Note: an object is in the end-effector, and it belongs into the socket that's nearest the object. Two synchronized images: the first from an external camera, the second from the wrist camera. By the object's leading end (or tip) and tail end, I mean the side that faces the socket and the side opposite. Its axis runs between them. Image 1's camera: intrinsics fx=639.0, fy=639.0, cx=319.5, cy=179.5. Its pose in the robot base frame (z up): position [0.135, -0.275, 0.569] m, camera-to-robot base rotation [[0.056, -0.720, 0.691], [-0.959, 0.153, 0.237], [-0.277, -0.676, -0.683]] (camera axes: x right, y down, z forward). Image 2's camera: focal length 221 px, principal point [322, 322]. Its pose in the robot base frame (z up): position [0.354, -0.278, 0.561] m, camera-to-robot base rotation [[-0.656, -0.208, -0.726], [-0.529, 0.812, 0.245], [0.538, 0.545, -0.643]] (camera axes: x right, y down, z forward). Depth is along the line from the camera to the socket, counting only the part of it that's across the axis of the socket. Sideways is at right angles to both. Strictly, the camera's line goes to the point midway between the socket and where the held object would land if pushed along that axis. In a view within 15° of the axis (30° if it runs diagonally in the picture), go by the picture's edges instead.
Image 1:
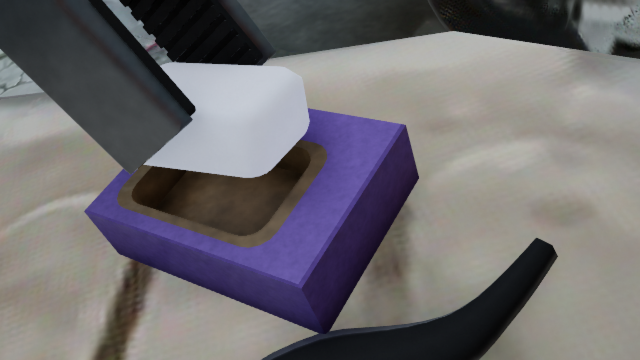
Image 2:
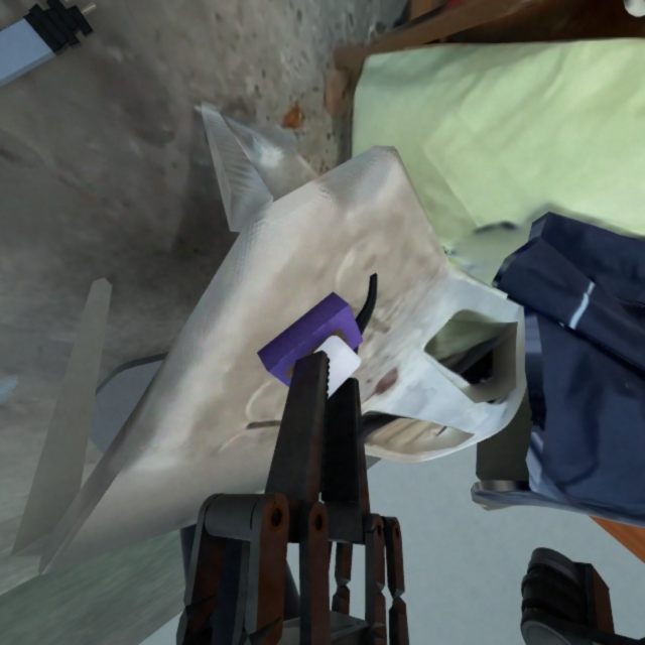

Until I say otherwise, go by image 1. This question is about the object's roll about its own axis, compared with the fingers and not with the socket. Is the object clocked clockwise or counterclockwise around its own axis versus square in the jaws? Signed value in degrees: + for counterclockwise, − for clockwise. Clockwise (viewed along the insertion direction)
-1.1
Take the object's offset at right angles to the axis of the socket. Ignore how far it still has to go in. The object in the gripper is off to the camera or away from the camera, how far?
Away from the camera, 2.3 mm.
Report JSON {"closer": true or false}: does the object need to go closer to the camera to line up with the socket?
{"closer": true}
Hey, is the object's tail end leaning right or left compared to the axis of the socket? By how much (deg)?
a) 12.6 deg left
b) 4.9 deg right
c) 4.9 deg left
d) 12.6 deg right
d
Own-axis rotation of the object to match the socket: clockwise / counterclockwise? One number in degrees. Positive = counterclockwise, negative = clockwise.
-8.6
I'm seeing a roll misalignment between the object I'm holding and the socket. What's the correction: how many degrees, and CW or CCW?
8.6° CW
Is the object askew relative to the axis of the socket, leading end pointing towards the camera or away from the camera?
towards
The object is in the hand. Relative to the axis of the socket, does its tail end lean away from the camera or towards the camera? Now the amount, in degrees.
away, 9.6 deg
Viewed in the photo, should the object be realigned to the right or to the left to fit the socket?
Left
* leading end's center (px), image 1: [217, 146]
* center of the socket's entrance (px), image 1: [218, 175]
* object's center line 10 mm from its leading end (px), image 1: [206, 107]
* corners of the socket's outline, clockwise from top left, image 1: [189, 124], [319, 151], [254, 241], [123, 198]
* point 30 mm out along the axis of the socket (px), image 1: [160, 74]
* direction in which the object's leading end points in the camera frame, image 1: [0.14, 0.85, 0.51]
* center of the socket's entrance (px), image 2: [320, 359]
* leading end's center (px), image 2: [322, 363]
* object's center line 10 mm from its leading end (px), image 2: [329, 371]
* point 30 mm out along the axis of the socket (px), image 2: [346, 391]
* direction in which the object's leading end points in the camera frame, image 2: [-0.42, -0.38, 0.83]
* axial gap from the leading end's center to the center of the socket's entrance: 5.9 mm
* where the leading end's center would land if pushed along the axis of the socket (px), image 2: [317, 357]
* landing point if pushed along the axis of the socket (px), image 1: [226, 164]
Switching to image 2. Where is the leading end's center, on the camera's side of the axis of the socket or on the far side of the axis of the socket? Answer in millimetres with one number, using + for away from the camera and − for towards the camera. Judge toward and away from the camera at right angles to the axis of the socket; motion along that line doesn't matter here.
-3.8
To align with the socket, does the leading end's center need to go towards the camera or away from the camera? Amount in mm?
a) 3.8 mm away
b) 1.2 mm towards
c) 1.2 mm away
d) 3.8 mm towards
a
